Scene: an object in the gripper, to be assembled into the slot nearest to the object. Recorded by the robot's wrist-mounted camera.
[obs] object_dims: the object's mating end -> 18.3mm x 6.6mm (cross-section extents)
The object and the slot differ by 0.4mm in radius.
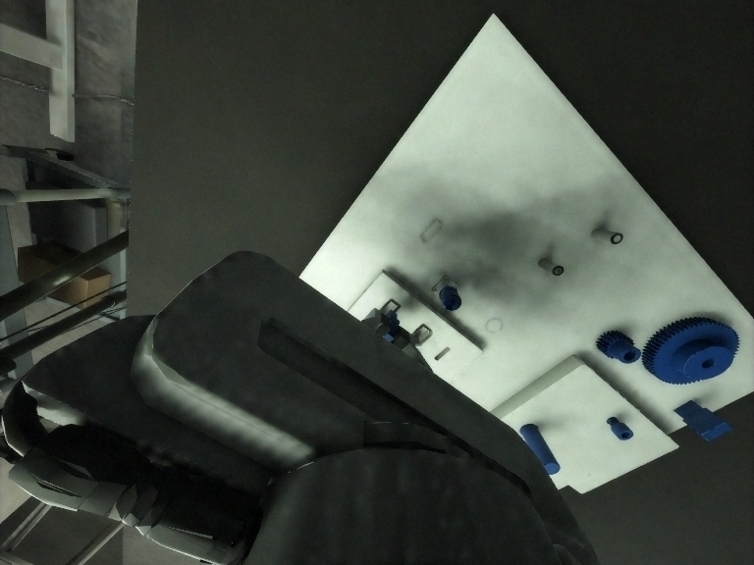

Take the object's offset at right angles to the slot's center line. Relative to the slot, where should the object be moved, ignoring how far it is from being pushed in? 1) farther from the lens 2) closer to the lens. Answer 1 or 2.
2

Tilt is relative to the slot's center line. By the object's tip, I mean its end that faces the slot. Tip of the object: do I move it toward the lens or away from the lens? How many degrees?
Away from the lens, 4°

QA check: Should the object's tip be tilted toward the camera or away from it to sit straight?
The tip should be tilted 4° away from the camera.
